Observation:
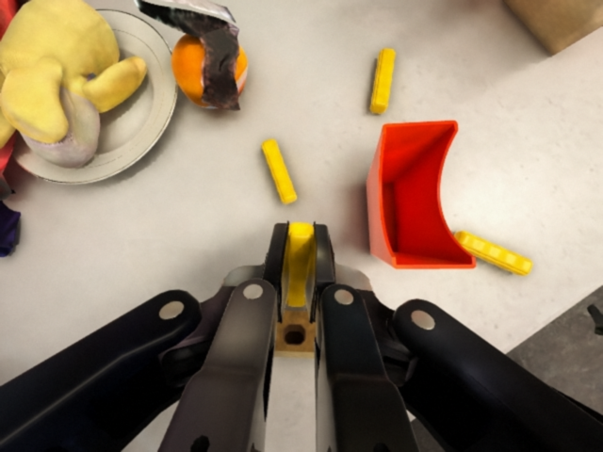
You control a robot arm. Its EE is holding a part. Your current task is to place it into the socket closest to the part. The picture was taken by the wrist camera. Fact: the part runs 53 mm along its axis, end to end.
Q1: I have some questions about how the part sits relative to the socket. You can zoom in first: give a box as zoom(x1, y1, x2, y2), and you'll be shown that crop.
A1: zoom(240, 230, 370, 360)
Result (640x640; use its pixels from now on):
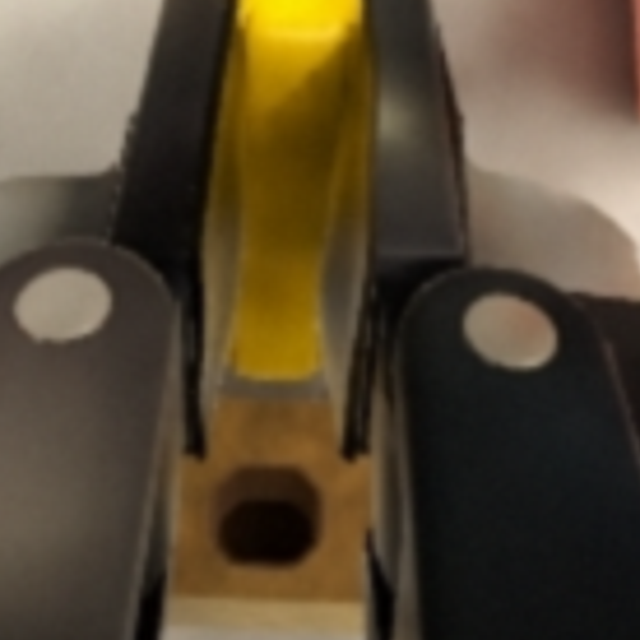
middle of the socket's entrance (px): [266, 514]
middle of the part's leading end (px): [275, 347]
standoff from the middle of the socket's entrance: 30 mm
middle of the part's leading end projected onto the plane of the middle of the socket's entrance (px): [270, 437]
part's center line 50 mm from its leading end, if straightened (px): [291, 95]

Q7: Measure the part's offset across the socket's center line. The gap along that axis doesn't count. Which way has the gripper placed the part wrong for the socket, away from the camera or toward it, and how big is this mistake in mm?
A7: Away from the camera, 10 mm.

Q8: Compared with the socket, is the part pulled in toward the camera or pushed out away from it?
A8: Pushed out

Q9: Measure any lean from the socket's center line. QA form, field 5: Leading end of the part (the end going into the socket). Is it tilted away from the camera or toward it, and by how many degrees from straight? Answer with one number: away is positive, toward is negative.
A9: -10.9°

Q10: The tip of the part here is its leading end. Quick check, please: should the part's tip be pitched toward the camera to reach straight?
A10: No
